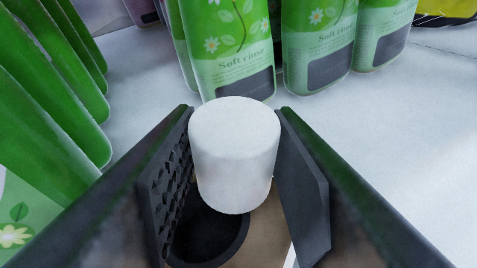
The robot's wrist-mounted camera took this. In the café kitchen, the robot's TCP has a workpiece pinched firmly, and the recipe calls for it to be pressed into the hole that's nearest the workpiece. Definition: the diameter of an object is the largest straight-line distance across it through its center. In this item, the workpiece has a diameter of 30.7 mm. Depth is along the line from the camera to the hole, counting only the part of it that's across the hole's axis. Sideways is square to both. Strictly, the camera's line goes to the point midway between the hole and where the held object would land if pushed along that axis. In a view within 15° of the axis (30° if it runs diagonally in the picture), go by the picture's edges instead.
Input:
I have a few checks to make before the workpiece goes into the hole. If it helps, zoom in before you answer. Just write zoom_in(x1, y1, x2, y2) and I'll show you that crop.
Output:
zoom_in(150, 58, 360, 268)
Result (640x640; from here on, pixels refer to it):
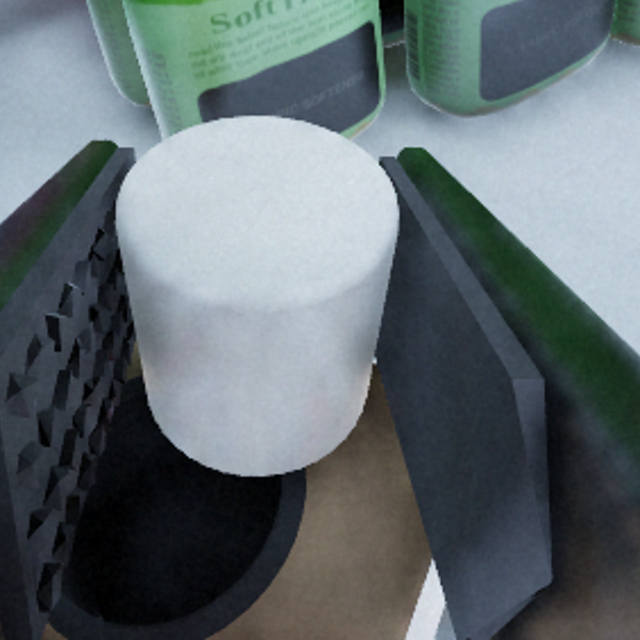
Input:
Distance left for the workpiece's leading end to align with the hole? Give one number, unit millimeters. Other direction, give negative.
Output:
+17.9
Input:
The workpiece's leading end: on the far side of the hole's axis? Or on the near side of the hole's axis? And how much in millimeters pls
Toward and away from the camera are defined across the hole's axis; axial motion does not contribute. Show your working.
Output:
Lower end at (257, 374), hole at (161, 489)
Gap along the axis ≈ 4.0 mm
Pushed straight in, it lands at (262, 391)
Its miss has a component of 42.3 px to the far side
Scale that way ≈ 6.24 px/mm
Offset = 42.3 / 6.24 = 6.8 mm
Answer: Far side, 6.8 mm
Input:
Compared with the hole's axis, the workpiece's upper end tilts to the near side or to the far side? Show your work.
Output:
Lower end at (257, 374)
30 mm back along its center line: (257, 219)
If it were straight, that would be at (207, 218)
The difference has a component of 18.0 px to the near side
At about 6.07 px/mm, that's 18.0 / 6.07 = 3.0 mm
Its upper end leans asin(3.0 / 30) = 6° that way, so its lower end points to the far side
Answer: Near side
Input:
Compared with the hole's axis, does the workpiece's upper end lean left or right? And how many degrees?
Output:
Right, 9 deg
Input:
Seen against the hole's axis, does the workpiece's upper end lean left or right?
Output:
Right
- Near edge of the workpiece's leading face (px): (305, 470)
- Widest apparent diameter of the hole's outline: 263 px
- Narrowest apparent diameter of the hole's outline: 214 px
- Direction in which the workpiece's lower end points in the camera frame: [-0.01, 0.72, 0.70]
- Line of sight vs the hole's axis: 32 deg
